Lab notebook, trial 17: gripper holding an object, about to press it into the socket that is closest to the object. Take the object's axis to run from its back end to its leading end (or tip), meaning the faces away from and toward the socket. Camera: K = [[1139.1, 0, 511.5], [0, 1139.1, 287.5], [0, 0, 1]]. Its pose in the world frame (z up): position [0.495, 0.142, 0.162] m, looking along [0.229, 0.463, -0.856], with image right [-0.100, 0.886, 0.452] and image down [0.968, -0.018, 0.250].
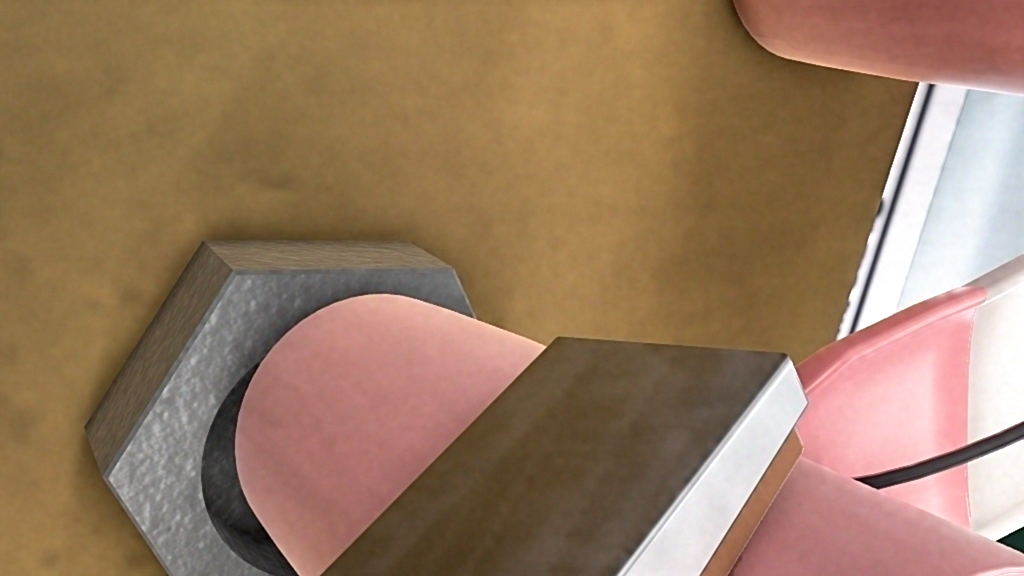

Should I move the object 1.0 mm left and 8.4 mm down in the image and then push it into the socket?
Not yet. Tilt the object's back end 4 degrees left and 3 degrees down in the image, pivoting on its leading end. Then make that move, and push it straight in.
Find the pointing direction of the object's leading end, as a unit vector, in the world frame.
[0.06, -0.06, -1.00]
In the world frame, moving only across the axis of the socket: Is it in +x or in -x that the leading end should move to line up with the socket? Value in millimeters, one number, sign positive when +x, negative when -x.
8.5
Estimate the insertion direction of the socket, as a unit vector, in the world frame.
[0.00, 0.00, -1.00]
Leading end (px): (367, 426)
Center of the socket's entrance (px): (337, 457)
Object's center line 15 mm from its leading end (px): (417, 463)
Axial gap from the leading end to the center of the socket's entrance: 10.4 mm
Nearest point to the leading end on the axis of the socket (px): (362, 486)
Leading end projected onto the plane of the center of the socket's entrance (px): (341, 400)
